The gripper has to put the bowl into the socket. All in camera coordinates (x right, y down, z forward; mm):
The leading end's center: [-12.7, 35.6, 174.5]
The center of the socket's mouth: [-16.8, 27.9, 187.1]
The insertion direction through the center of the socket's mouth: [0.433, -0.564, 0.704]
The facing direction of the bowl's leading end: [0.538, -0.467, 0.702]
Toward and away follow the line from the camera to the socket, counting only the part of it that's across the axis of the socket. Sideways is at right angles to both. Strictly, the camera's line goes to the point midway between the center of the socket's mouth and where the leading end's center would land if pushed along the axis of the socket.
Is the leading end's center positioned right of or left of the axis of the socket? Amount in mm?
right, 8.3 mm

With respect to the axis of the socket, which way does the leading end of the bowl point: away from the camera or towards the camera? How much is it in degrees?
away, 1 degree

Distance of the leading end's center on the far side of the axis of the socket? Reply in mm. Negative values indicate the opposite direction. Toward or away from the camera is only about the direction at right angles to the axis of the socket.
-5.9

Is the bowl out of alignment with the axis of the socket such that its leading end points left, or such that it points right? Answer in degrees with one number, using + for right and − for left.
8
